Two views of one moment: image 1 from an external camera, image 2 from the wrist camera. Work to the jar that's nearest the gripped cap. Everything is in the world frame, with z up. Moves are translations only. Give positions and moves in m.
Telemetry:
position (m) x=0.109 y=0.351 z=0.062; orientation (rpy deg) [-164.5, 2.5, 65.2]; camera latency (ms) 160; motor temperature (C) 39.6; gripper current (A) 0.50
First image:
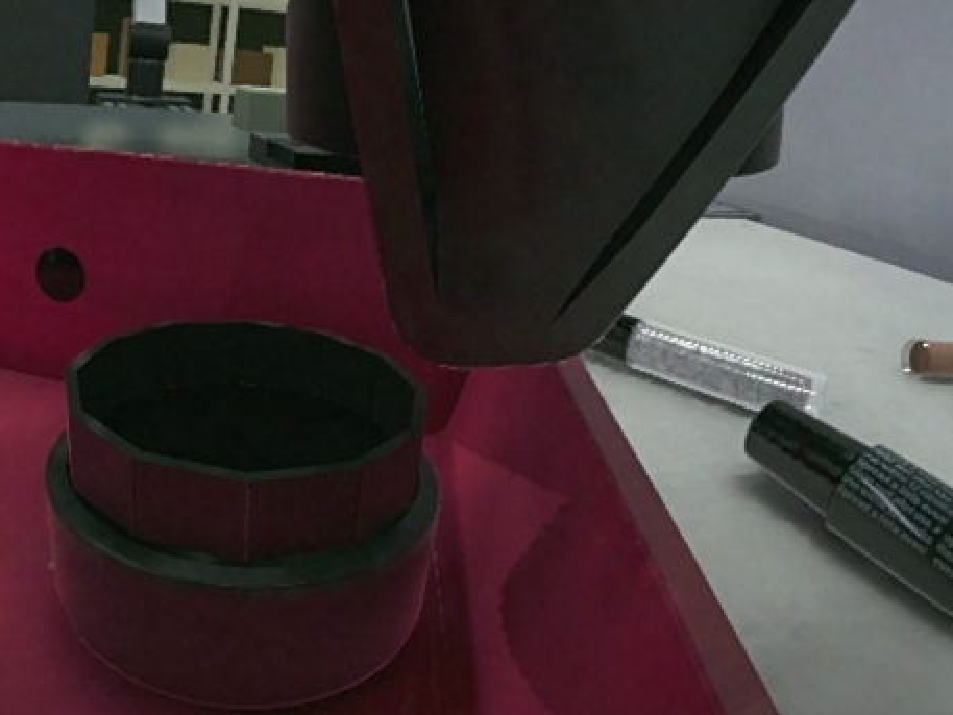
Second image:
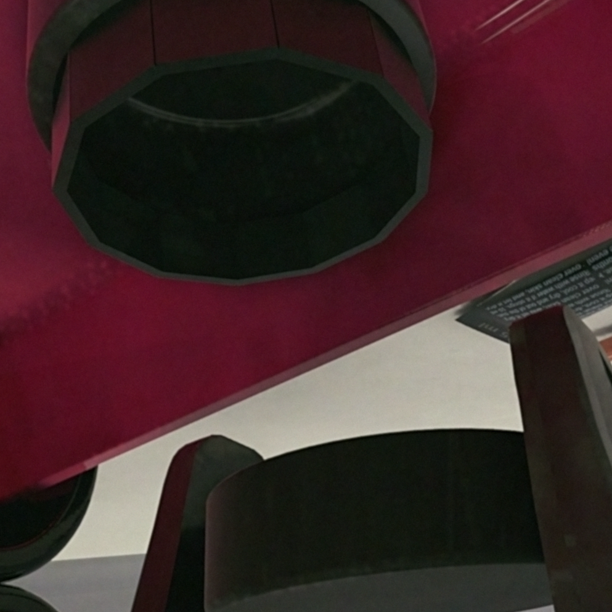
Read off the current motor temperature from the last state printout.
39.6 C

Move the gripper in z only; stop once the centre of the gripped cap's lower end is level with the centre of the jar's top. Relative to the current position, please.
x=0.000 y=0.000 z=-0.031
